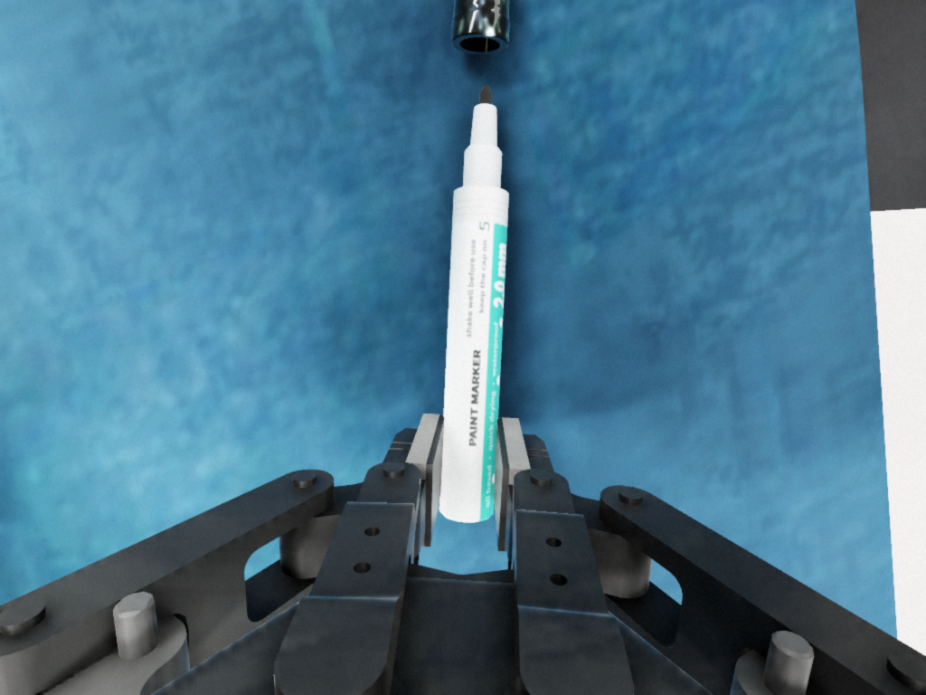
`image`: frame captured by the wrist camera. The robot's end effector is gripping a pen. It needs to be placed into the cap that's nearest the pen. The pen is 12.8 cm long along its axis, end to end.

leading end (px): (486, 86)
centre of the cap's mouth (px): (479, 44)
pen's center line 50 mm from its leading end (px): (478, 255)
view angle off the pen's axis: 64 deg
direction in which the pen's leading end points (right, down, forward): [0.05, -1.00, -0.02]
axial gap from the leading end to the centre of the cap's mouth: 10 mm
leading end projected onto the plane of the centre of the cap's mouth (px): (488, 47)
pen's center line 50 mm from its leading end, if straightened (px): (477, 257)
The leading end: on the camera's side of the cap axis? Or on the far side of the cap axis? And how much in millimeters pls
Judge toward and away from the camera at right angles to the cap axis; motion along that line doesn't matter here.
far side, 2 mm
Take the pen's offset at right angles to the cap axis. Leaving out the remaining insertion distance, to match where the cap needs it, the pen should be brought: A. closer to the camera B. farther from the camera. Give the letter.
A
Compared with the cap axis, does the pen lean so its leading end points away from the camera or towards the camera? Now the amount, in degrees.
away, 11 deg
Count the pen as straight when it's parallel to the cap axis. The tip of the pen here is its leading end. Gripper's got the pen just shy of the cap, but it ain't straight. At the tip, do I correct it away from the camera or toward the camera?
Toward
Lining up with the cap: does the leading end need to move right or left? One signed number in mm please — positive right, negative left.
-2
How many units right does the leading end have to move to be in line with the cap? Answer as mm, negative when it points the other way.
-2
